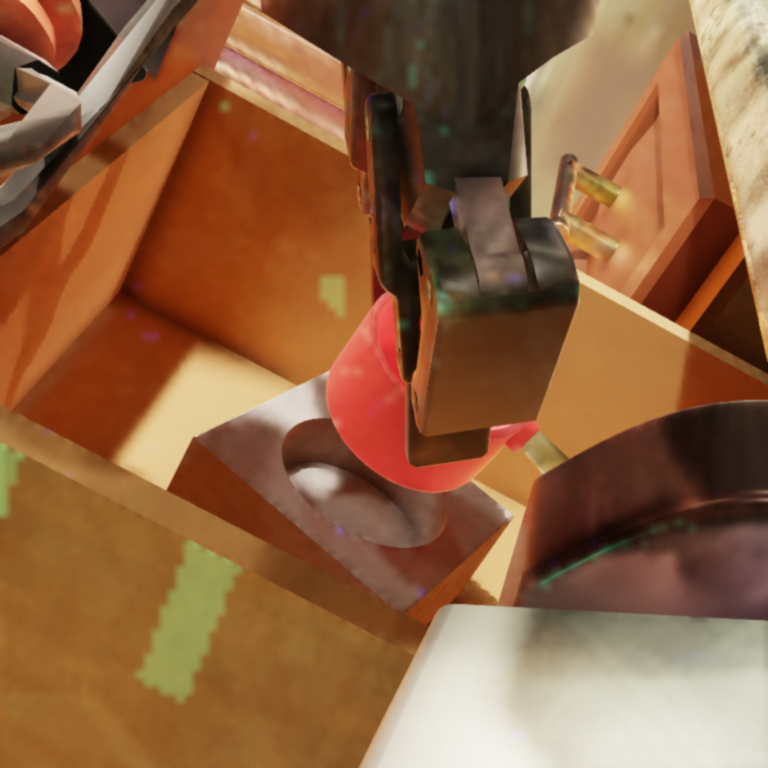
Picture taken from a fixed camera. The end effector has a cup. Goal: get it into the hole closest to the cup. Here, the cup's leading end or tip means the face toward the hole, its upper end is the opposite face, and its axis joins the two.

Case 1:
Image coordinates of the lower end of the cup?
(402, 421)
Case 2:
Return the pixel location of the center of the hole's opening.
(366, 480)
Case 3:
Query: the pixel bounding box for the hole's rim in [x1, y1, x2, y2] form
[281, 418, 447, 547]
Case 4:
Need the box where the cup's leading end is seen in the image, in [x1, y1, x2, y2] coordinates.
[324, 352, 476, 494]
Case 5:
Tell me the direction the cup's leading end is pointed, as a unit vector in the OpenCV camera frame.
[-0.47, 0.59, 0.65]
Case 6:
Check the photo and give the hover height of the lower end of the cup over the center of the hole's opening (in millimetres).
24.1 mm
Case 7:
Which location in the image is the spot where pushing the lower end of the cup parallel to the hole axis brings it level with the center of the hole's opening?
(366, 480)
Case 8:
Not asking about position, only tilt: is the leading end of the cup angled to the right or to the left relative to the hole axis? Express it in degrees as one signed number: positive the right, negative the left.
-6
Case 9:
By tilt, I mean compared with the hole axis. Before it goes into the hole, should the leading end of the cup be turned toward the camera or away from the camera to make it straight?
toward
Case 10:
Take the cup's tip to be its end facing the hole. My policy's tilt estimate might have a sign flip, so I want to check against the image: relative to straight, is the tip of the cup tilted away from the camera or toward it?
The tip is tilted away from the camera.
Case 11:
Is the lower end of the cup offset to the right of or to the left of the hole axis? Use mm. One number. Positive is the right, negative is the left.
0.2
